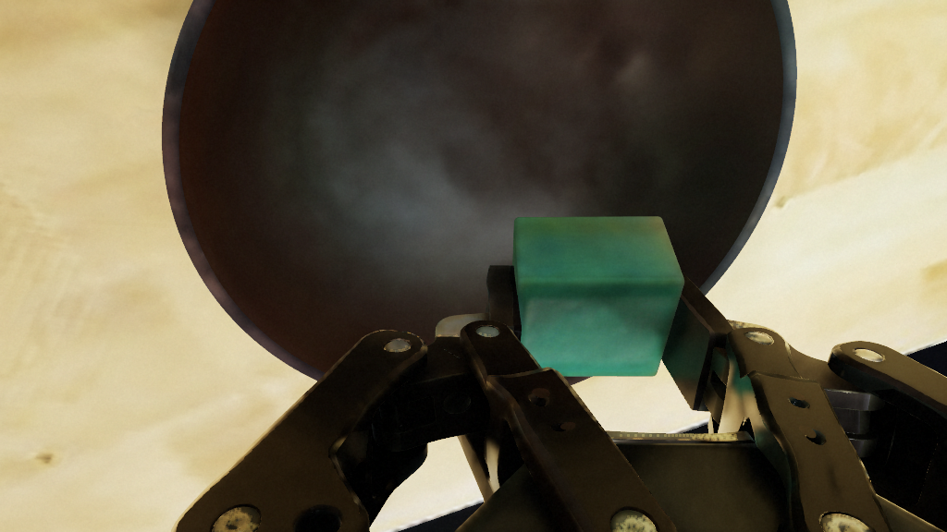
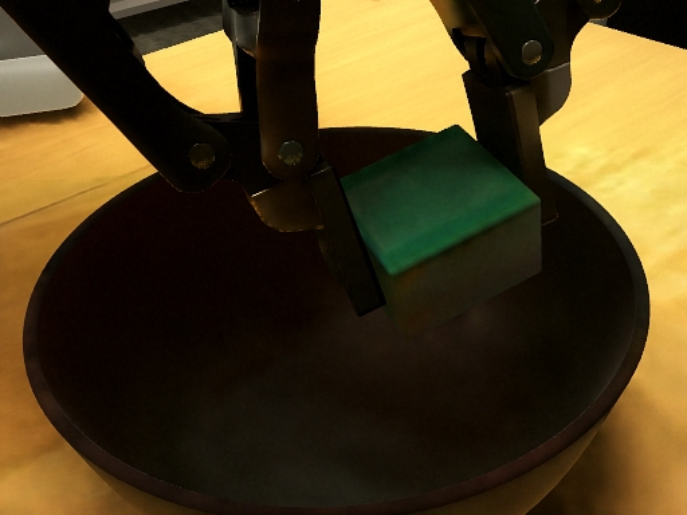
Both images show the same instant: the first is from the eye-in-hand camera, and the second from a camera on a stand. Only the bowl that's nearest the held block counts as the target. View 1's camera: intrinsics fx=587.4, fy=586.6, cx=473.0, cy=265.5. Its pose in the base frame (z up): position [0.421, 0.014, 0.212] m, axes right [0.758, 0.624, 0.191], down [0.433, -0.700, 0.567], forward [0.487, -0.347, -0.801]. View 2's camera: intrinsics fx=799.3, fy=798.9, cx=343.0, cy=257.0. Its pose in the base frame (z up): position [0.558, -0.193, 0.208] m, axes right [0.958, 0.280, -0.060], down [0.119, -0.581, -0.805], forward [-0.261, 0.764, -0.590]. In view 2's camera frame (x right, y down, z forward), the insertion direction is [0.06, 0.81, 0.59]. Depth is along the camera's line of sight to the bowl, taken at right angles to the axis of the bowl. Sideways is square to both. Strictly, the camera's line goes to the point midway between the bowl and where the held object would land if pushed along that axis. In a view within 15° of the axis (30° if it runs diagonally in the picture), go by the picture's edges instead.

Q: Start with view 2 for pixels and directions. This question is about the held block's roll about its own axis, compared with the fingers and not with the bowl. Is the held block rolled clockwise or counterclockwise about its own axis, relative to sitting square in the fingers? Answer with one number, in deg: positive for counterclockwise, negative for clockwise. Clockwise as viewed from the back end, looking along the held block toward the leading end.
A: +2

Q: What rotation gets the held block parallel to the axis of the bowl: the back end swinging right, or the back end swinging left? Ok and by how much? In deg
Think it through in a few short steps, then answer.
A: Leading end at [438, 262]
20 mm back along its center line: [429, 208]
If it were straight, that would be at [439, 198]
The difference has a component of 11.0 px left
At about 4.07 px/mm, that's 11.0 / 4.07 = 2.7 mm
Its back end leans asin(2.7 / 20) = 8° that way, so its leading end points right
Answer: right, 8°

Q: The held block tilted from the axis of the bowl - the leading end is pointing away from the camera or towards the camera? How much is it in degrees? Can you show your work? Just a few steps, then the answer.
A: If it were straight, the held block would be seen about 53° from end-on
It's seen about 42° from end-on
Its back end leans 53 - 42 = 11° towards the camera, so its leading end points away from the camera
Answer: away, 11°

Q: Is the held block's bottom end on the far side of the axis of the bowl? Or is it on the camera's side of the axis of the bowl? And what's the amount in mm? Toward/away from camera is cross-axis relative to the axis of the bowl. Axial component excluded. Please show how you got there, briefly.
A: View 2: leading end at [438, 262], bowl at [332, 262]
View 1: leading end at [580, 265], bowl at [504, 194]
Let g be the gap along the axis, d the offset away from view 2's camera, and s the offset to the right in view 2
s ≈ 28.5 mm
In view 2 it looks -2.4 mm out along the axis: 0.8 g + 0.59 d - 0.05 s = -2.4
In view 1 it looks 28.2 mm out along the axis: 0.52 g - 0.56 d + 0.64 s = 28.2
Solving: g = 7.1 mm, d = -11.2 mm
Answer: camera's side, 11.2 mm
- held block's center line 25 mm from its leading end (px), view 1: [592, 330]
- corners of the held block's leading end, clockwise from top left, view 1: [514, 214], [662, 214], [638, 310], [510, 310]
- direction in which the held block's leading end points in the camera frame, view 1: [0.01, -0.67, 0.75]
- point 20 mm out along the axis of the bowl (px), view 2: [327, 202]
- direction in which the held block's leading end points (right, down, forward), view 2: [0.20, 0.67, 0.72]
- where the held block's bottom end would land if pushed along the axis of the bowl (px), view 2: [438, 283]
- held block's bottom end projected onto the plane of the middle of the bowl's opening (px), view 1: [572, 252]
